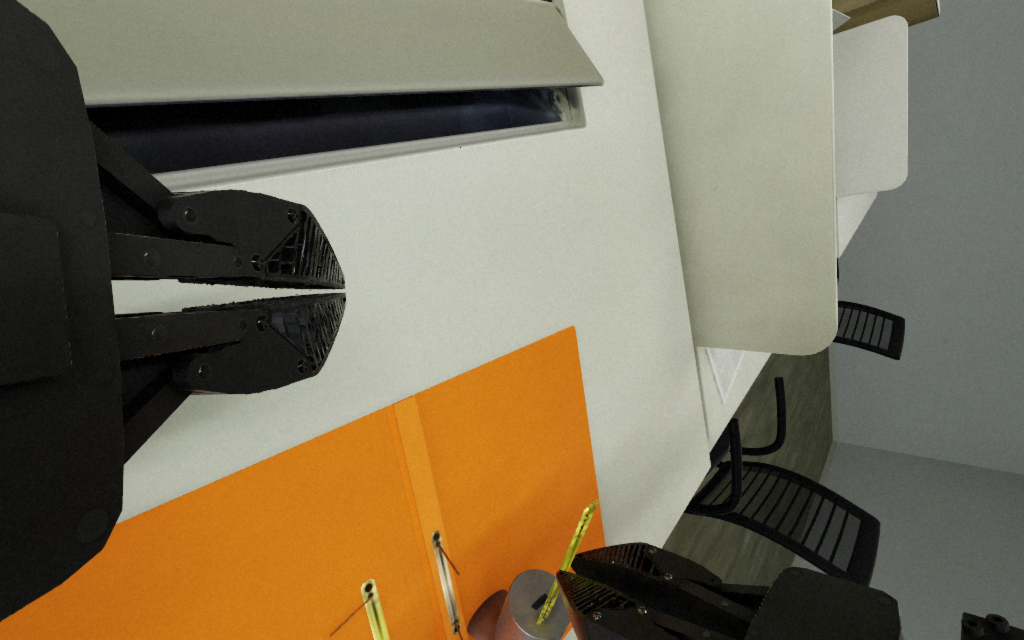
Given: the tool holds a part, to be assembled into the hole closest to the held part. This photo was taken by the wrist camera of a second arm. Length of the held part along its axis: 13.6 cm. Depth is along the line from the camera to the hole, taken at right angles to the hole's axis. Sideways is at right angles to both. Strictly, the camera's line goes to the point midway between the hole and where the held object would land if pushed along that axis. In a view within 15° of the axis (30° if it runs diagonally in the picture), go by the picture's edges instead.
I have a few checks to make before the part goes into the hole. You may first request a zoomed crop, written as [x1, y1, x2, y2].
[500, 540, 600, 640]
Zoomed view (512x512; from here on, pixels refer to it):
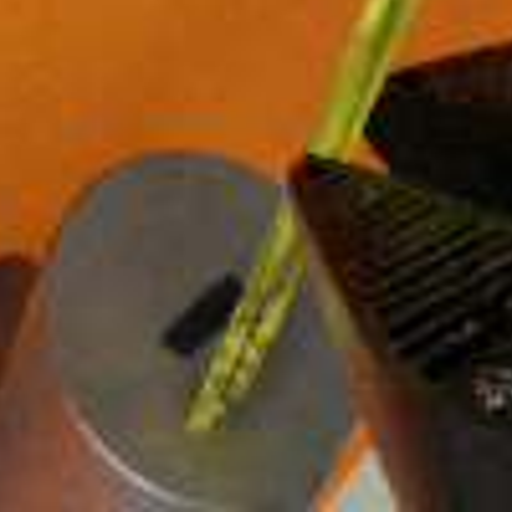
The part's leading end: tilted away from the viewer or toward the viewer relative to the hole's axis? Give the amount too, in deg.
Toward, 1.0°
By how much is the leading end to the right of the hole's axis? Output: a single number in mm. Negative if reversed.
7.3
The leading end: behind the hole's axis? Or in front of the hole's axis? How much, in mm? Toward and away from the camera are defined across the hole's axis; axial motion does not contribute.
In front, 10.7 mm
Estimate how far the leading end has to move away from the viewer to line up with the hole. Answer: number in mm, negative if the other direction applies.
10.7
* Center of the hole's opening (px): (205, 316)
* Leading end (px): (220, 408)
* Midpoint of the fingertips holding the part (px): (331, 154)
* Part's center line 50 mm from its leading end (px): (300, 220)
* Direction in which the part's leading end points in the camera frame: [-0.19, 0.85, 0.48]
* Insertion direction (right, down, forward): [-0.20, 0.84, 0.50]
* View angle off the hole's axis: 29.5°
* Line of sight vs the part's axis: 29.2°
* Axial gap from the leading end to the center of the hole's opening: 0.6 mm
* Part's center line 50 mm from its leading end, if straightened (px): (304, 230)
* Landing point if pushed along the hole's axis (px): (219, 410)
